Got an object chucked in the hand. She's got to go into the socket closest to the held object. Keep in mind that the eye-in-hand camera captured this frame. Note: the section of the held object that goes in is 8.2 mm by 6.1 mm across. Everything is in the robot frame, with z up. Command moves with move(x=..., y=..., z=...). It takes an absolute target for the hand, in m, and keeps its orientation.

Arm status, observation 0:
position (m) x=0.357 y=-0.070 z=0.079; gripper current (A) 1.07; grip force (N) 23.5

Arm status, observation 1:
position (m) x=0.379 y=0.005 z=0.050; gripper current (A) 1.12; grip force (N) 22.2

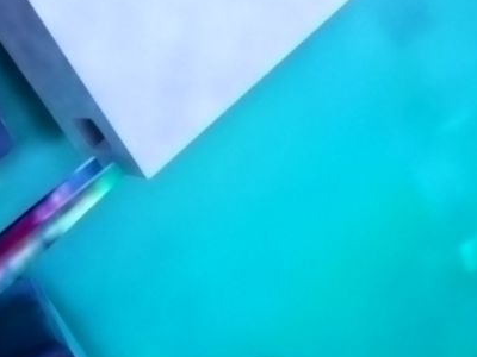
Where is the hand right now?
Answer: x=0.379 y=0.005 z=0.050

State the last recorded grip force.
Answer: 22.2 N

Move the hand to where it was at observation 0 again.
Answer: move(x=0.357, y=-0.070, z=0.079)
